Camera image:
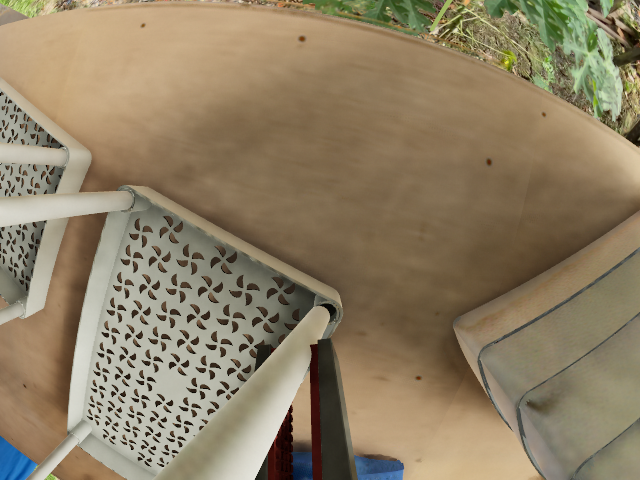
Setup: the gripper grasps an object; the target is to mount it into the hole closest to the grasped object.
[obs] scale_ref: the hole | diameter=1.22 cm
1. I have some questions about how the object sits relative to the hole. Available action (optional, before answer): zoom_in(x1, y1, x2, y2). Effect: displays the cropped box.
zoom_in(280, 260, 380, 360)
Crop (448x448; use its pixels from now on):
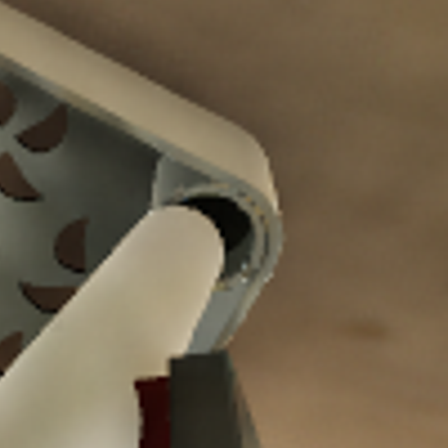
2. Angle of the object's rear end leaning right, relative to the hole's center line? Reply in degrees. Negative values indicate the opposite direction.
-5
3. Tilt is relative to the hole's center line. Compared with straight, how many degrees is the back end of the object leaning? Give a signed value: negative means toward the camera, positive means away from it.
-11°
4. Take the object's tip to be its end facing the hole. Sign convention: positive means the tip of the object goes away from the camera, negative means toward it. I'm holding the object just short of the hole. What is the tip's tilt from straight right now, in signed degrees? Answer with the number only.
11
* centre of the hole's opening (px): (207, 239)
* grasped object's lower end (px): (176, 252)
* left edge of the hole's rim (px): (160, 236)
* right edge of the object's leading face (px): (223, 255)
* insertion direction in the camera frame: [0.03, -0.15, 0.99]
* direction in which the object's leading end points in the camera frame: [0.11, 0.05, 0.99]
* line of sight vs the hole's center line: 21°
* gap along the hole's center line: 9.6 mm
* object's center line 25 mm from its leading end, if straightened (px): (169, 334)
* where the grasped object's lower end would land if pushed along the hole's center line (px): (178, 226)
